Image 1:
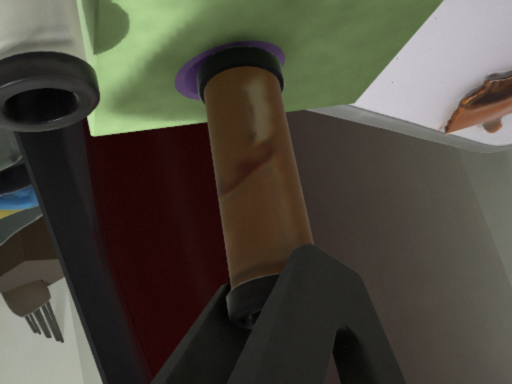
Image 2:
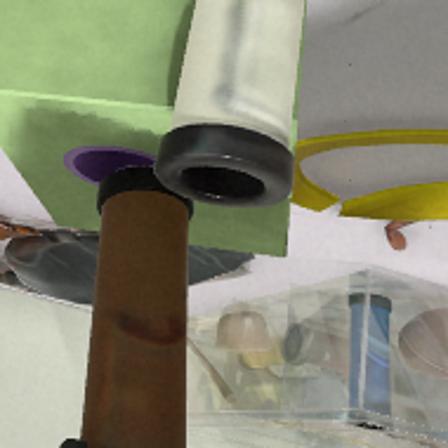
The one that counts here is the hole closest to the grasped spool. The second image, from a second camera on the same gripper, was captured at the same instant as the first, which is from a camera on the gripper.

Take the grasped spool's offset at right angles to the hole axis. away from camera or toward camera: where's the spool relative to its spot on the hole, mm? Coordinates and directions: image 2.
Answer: toward camera, 0.7 mm
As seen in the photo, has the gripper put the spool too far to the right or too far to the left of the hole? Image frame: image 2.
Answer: It has put it too far to the right.
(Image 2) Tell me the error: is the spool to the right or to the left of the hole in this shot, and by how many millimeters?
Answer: To the right, 4.5 millimeters
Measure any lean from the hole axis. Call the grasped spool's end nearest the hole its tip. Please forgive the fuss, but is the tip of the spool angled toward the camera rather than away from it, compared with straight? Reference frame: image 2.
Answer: No
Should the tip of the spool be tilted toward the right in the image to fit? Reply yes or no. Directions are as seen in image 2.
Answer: yes
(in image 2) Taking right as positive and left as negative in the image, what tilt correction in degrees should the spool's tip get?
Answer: 6°
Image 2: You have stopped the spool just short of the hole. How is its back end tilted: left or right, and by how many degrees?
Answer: Right, 6°
